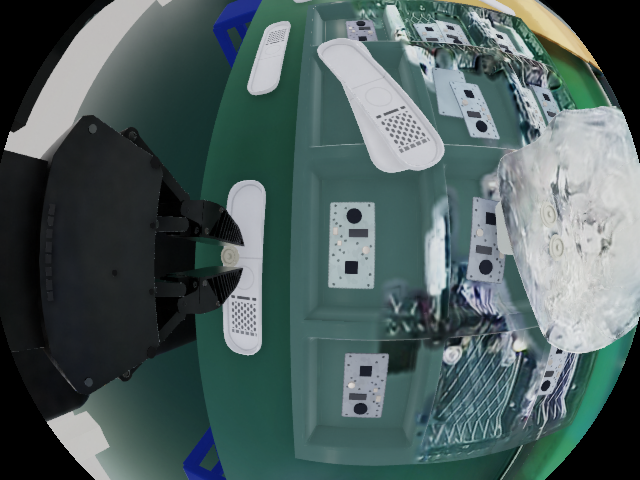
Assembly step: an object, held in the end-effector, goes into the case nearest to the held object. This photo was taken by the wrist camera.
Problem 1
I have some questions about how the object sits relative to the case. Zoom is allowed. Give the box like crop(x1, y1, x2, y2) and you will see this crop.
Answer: crop(40, 110, 390, 460)
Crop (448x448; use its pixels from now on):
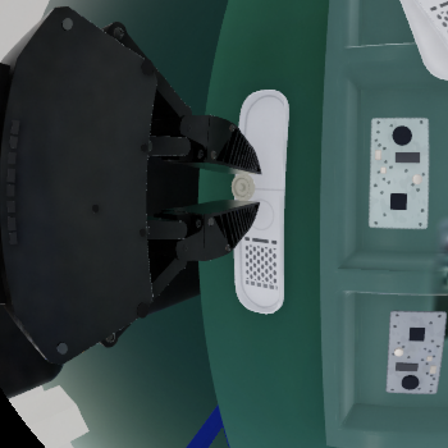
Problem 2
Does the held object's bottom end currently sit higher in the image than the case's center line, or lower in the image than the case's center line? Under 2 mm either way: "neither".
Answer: higher
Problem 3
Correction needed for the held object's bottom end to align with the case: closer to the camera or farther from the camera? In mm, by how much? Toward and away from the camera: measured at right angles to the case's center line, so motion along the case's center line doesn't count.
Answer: 8.8 mm closer
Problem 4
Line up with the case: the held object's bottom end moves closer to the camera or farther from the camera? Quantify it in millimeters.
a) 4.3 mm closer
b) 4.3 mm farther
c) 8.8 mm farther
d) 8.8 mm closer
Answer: d
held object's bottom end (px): (243, 187)
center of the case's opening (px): (256, 202)
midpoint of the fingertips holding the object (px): (242, 187)
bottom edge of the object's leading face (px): (243, 201)
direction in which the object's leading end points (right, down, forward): [0.18, 0.07, 0.98]
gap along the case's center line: 2.5 mm
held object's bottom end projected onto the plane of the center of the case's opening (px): (245, 187)
